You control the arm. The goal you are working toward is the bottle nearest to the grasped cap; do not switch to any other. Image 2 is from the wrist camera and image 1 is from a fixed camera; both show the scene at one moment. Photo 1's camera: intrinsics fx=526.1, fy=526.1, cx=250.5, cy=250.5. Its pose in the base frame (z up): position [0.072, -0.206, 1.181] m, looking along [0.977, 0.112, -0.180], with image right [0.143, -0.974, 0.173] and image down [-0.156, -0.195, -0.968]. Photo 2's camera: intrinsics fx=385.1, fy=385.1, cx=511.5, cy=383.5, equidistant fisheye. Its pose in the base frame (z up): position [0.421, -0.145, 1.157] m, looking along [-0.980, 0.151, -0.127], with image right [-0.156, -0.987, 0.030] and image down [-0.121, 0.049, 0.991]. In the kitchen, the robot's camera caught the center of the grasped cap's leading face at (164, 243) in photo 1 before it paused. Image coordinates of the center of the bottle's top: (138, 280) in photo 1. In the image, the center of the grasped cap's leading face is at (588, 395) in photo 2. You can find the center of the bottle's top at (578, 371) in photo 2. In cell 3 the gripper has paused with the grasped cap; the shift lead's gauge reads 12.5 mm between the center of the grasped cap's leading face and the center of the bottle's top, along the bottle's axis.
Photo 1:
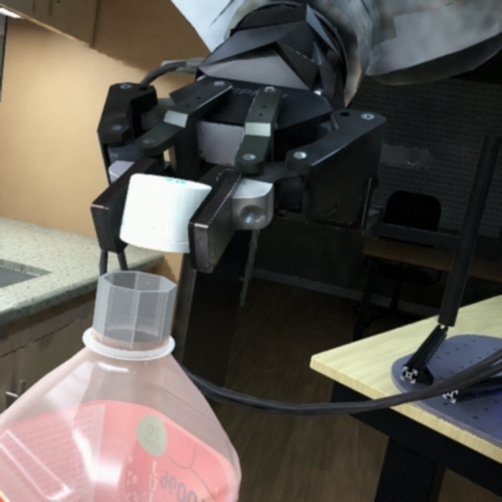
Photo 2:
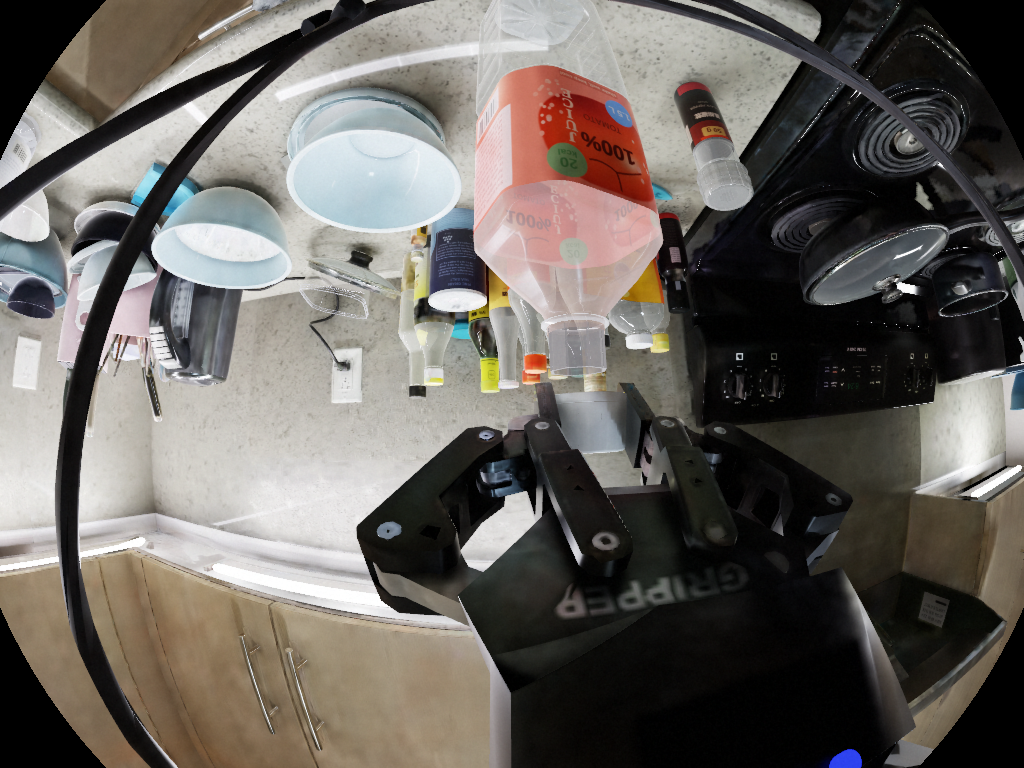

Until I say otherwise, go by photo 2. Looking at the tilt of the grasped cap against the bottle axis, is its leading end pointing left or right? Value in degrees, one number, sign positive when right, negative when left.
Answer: 0
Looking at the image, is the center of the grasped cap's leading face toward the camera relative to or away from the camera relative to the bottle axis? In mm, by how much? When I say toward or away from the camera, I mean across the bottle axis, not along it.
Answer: toward, 13.2 mm
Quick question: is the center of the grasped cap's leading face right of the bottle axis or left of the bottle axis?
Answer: right
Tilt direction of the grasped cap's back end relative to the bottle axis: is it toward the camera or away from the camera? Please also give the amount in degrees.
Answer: 0 degrees
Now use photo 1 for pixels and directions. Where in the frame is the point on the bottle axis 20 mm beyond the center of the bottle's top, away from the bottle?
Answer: (146, 225)
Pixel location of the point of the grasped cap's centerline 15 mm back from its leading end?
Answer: (169, 203)
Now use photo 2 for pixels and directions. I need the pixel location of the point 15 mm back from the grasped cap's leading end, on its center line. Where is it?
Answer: (589, 431)
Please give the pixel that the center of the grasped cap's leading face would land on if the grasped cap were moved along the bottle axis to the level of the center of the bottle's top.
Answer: (586, 366)
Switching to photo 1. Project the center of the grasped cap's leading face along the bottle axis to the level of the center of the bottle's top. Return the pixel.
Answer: (159, 275)
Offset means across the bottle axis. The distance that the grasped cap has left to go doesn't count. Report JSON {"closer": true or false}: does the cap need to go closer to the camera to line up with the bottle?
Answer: {"closer": true}
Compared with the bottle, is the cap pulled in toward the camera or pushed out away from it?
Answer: Pushed out
